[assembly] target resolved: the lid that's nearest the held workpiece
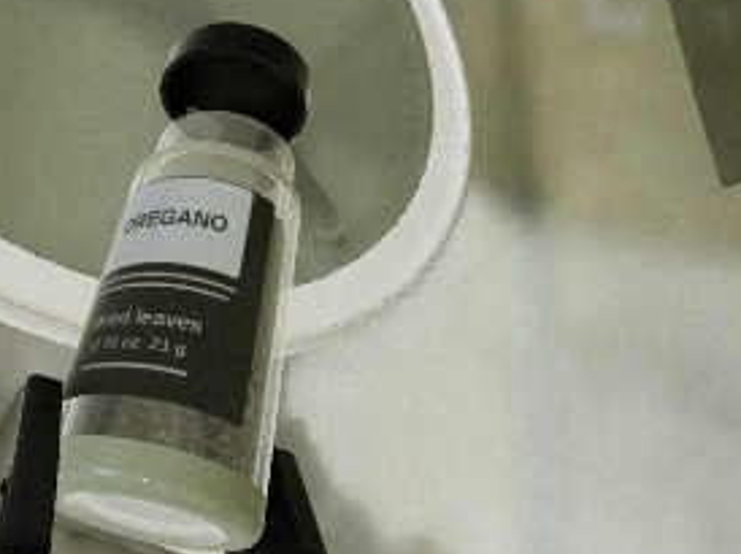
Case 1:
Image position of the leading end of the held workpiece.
[225, 159]
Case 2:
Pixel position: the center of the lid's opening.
[231, 105]
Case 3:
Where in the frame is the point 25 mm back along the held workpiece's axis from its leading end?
[208, 234]
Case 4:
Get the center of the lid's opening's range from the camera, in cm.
19.5 cm
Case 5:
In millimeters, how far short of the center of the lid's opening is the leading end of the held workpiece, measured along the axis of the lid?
22 mm
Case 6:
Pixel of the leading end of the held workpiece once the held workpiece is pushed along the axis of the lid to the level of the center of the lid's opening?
[240, 102]
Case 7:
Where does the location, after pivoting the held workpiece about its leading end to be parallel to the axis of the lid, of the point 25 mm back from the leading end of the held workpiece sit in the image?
[205, 236]
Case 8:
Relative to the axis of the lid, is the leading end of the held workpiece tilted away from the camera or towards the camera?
away
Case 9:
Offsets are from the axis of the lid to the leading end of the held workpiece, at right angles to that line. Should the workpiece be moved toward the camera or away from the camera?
away from the camera
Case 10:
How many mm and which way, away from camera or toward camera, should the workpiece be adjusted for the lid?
2 mm away from the camera.
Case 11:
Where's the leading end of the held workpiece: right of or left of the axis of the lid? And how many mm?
2 mm right
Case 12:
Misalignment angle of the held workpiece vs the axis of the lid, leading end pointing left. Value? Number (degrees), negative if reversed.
1
